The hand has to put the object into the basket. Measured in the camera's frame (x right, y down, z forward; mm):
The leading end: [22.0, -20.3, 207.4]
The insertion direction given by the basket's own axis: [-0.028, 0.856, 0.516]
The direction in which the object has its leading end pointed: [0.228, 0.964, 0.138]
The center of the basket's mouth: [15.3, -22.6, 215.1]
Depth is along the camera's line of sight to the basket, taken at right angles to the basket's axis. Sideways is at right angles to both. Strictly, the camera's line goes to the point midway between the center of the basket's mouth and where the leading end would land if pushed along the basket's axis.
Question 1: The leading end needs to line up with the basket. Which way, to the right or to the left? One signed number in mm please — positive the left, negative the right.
7.5

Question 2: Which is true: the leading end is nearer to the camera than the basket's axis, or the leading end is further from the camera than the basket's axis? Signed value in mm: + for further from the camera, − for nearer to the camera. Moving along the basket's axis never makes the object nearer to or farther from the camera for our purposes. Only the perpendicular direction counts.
-7.1

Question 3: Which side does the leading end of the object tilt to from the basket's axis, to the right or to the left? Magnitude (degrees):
17 degrees right

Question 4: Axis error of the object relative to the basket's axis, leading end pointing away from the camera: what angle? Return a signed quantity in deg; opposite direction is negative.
-21
